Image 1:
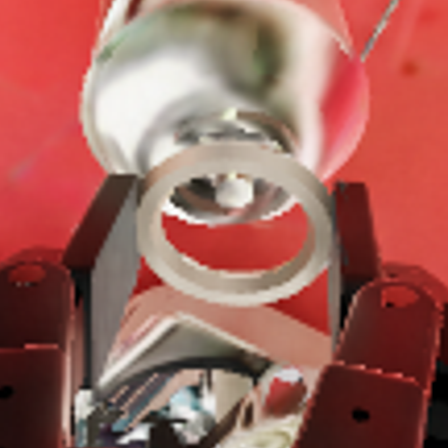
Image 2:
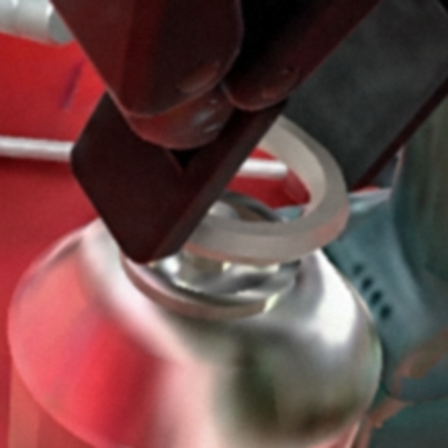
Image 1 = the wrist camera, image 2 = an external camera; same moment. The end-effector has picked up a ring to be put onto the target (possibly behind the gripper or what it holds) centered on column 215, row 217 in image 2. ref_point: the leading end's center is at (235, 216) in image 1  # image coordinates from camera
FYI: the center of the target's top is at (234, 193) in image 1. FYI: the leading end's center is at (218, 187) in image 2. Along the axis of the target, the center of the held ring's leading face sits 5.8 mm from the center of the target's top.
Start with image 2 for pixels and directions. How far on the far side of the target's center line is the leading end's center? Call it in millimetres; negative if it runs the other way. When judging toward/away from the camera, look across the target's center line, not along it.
0.3
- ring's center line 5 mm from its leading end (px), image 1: (233, 234)
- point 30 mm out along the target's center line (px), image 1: (244, 317)
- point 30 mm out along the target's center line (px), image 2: (243, 58)
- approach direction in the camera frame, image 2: [-0.08, 0.71, 0.70]
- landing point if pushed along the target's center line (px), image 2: (213, 215)
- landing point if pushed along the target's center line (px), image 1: (234, 195)
